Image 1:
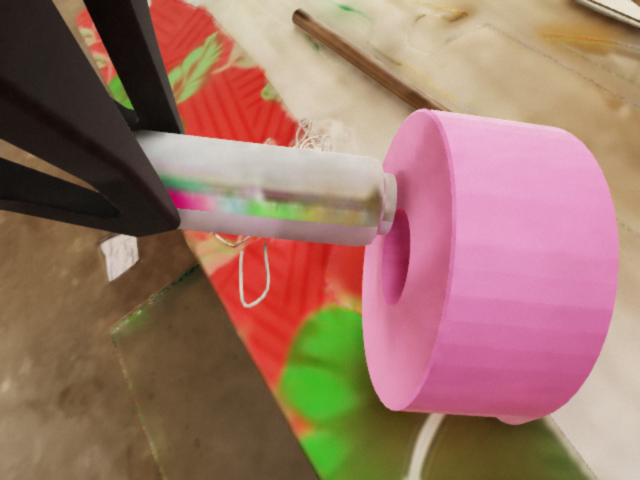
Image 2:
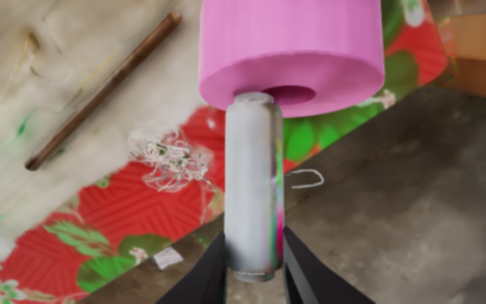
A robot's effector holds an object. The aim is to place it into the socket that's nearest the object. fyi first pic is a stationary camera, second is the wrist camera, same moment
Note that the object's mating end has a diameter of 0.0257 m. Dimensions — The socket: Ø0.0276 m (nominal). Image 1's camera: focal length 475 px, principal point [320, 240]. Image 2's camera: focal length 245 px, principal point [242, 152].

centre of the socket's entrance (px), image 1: [394, 257]
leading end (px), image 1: [388, 204]
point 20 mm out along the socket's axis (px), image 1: [324, 249]
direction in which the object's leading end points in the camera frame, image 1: [0.99, 0.10, 0.11]
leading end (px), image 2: [253, 99]
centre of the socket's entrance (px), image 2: [285, 96]
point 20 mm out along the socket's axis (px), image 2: [286, 138]
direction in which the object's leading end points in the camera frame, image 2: [0.00, -0.99, 0.10]
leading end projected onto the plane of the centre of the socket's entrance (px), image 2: [253, 94]
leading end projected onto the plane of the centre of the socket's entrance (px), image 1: [395, 205]

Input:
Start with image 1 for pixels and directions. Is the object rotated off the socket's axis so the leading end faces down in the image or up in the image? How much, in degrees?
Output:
1° up

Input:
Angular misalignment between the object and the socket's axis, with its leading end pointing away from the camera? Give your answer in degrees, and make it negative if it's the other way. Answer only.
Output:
0

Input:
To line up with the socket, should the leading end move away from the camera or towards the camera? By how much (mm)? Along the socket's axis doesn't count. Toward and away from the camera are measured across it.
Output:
4.7 mm towards

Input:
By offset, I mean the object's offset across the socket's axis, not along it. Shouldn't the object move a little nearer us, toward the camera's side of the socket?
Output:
Yes
